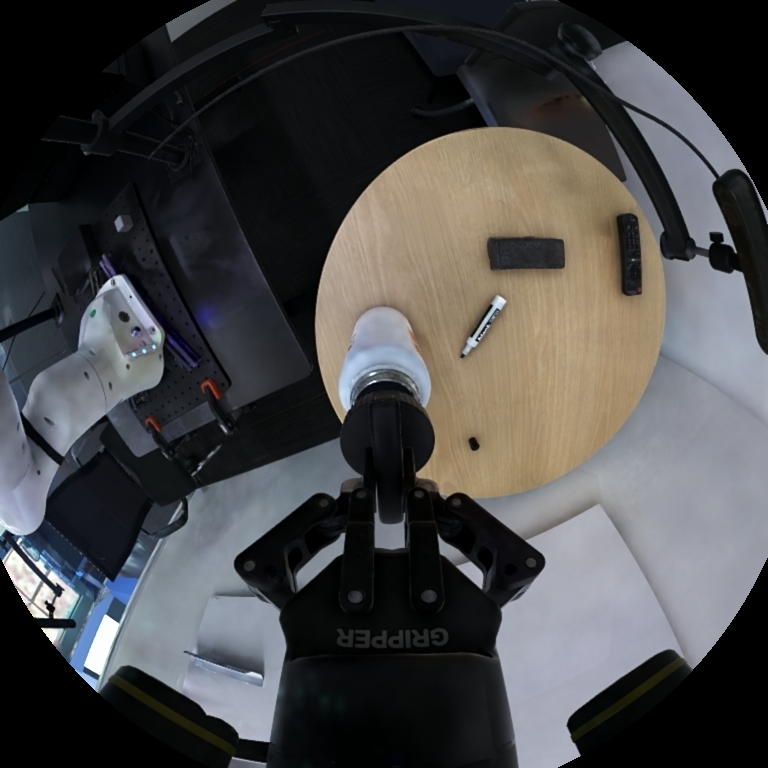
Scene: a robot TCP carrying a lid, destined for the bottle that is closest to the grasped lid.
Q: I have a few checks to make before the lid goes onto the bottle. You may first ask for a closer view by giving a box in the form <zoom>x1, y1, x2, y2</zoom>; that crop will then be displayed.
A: <zoom>290, 350, 470, 530</zoom>
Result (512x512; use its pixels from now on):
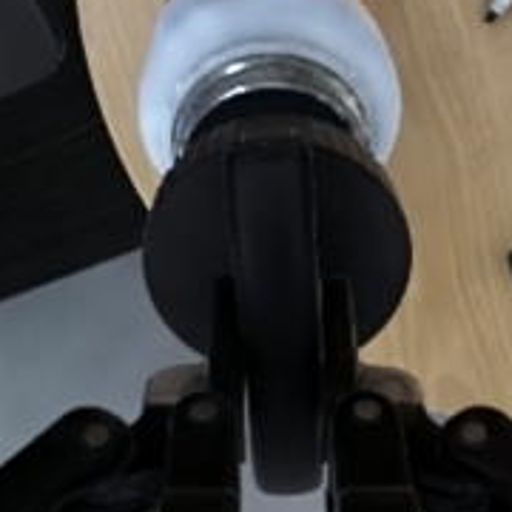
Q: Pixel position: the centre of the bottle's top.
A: [271, 168]
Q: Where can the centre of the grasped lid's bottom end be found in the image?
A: [275, 229]
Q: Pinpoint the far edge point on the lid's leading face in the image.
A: [279, 333]
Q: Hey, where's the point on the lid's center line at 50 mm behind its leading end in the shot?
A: [280, 331]
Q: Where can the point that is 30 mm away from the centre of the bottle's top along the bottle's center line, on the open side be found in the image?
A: [273, 225]
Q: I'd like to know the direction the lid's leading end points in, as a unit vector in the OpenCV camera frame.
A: [-0.01, -0.30, 0.95]
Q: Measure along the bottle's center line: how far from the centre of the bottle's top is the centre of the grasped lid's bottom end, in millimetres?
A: 30.8 mm
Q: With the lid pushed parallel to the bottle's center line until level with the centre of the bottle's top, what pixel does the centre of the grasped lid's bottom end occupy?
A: [273, 170]
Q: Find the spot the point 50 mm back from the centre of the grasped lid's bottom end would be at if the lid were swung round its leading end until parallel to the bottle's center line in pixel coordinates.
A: [281, 357]
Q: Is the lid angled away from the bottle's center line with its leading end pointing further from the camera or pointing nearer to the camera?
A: further
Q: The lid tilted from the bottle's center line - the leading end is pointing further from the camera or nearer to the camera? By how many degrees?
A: further, 8.7°
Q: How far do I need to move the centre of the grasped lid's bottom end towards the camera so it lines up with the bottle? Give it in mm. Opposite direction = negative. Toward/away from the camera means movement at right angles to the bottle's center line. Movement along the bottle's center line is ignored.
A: 0.8
